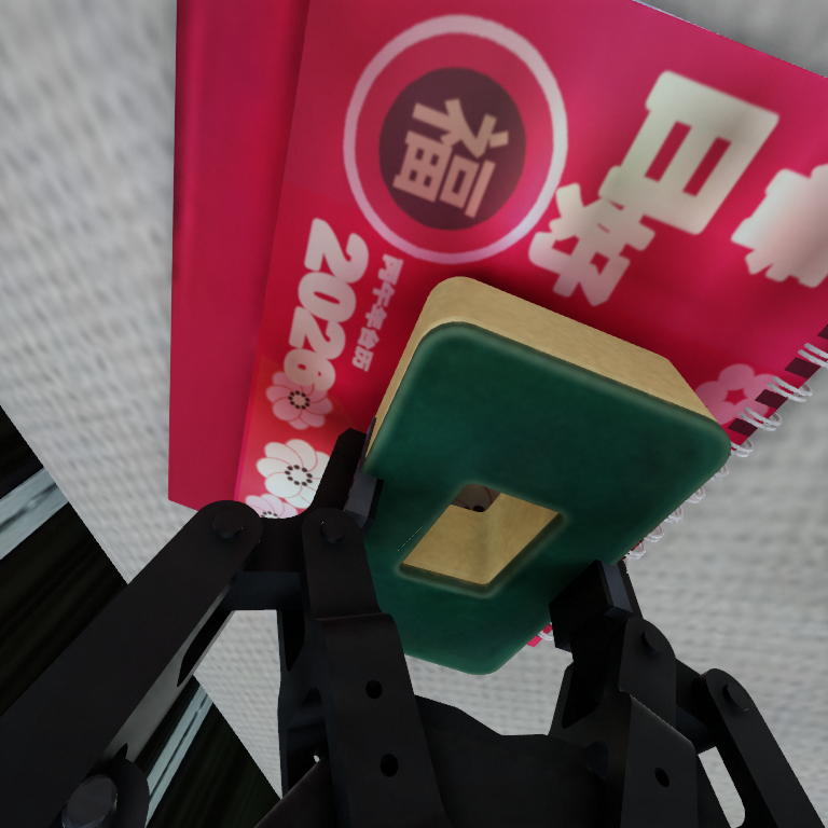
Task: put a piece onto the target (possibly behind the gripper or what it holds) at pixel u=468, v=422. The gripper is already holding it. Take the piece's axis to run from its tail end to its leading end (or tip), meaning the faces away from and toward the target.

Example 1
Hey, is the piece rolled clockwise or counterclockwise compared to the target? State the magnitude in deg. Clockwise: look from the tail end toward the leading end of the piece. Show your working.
Across its leading end, its midline runs from [369, 430] to [564, 505]
Matched to the target, that would run from [367, 435] to [568, 500]
So it's rolled about 4° clockwise
Answer: 4° clockwise
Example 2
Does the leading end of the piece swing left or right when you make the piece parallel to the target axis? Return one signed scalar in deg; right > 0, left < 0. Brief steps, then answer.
Leading end at [469, 468]
30 mm back along its center line: [470, 543]
If it were straight, that would be at [458, 542]
The difference has a component of 11.3 px right
At about 3.85 px/mm, that's 11.3 / 3.85 = 2.9 mm
Its tail end leans asin(2.9 / 30) = 6° that way, so its leading end points left
Answer: 6
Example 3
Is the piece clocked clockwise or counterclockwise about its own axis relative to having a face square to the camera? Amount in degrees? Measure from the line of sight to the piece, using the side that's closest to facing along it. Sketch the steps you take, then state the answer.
Across its leading end, its midline runs from [369, 430] to [564, 505]
Square to the camera, that would run from [364, 467] to [581, 470]
So it's rolled about 26° clockwise
Answer: 26° clockwise
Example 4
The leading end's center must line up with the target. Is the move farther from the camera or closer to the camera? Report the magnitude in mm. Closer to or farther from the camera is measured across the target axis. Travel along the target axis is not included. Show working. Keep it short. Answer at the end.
Leading end at [469, 468], target at [468, 422]
Gap along the axis ≈ 11.3 mm
Pushed straight on, it lands at [473, 447]
Its miss has a component of 23.9 px farther from the camera
Scale that way ≈ 2.43 px/mm
Offset = 23.9 / 2.43 = 9.8 mm
Answer: 9.8 mm closer
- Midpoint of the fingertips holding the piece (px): [473, 487]
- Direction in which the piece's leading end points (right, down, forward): [0.10, -0.56, 0.82]
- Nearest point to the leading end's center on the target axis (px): [464, 443]
